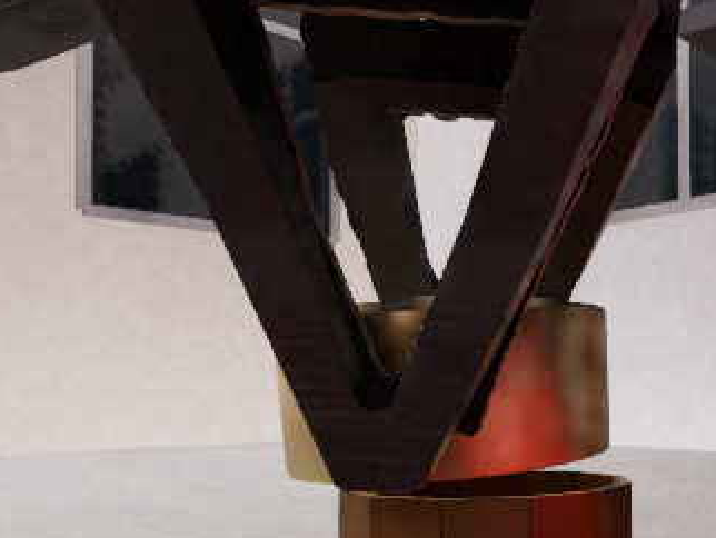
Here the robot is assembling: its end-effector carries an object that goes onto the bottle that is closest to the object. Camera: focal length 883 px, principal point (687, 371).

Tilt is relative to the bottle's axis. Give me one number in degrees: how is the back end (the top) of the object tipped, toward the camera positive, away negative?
+3°
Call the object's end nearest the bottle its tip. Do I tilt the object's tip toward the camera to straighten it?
Yes.
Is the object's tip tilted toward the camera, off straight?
No.
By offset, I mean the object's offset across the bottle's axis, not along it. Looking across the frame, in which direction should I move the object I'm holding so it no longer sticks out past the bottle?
To the right.
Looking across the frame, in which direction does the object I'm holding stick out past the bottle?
To the left.
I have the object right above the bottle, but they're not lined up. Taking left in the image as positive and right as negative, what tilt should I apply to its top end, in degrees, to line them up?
-4°
